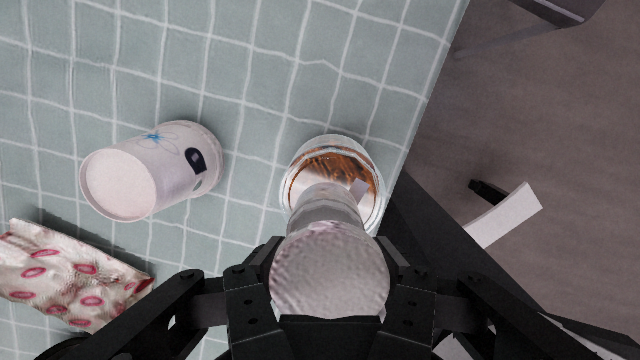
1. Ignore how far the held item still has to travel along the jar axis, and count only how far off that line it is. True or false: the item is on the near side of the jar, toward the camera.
True
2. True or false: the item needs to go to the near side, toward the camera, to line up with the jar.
False
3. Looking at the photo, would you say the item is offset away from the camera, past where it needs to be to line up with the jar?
No
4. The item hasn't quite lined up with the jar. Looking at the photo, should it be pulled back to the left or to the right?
It should be pulled back to the left.
